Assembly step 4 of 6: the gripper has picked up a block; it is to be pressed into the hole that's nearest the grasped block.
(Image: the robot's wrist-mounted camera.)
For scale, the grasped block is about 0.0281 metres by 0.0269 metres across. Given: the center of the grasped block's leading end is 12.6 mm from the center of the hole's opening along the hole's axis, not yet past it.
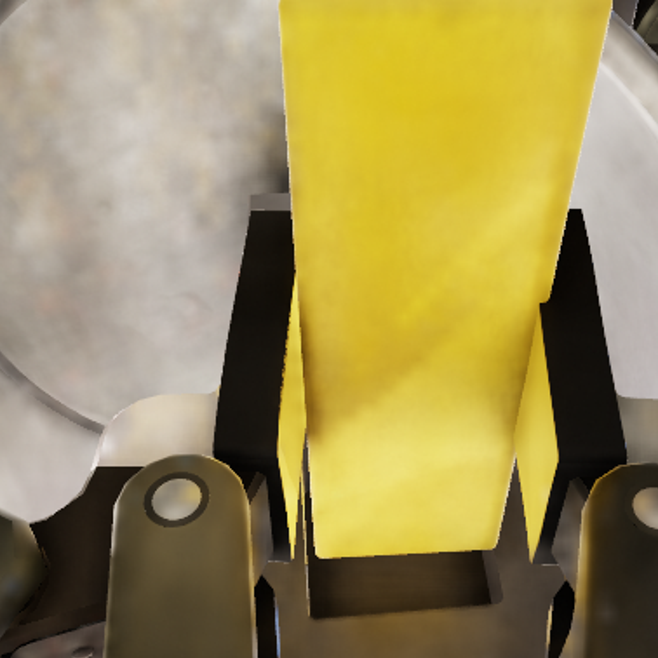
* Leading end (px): (399, 487)
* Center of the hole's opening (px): (397, 527)
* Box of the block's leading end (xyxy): [311, 422, 497, 561]
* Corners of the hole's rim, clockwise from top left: (299, 460), (473, 447), (505, 603), (308, 620)
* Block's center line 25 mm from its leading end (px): (405, 379)
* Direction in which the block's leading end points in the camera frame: [-0.02, 0.67, 0.74]
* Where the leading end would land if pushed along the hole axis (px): (396, 525)
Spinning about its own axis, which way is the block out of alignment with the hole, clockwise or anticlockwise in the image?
It's out clockwise.
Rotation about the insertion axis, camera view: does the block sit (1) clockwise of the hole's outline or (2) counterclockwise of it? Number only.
1
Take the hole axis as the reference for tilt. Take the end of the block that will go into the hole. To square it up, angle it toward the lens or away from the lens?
Away from the lens
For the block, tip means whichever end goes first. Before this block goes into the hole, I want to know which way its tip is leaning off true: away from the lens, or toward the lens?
Toward the lens
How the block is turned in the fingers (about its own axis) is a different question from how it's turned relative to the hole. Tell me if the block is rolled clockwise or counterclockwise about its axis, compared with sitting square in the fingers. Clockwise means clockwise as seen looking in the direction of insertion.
Counterclockwise
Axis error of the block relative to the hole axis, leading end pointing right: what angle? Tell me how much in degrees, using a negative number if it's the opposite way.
1
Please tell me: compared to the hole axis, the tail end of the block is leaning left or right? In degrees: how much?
1° left
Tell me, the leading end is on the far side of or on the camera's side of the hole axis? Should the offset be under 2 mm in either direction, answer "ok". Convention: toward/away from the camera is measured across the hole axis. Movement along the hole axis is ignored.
ok
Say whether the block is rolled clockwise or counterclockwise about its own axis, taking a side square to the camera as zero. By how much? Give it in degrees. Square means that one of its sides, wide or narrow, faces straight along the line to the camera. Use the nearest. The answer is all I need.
8° counterclockwise
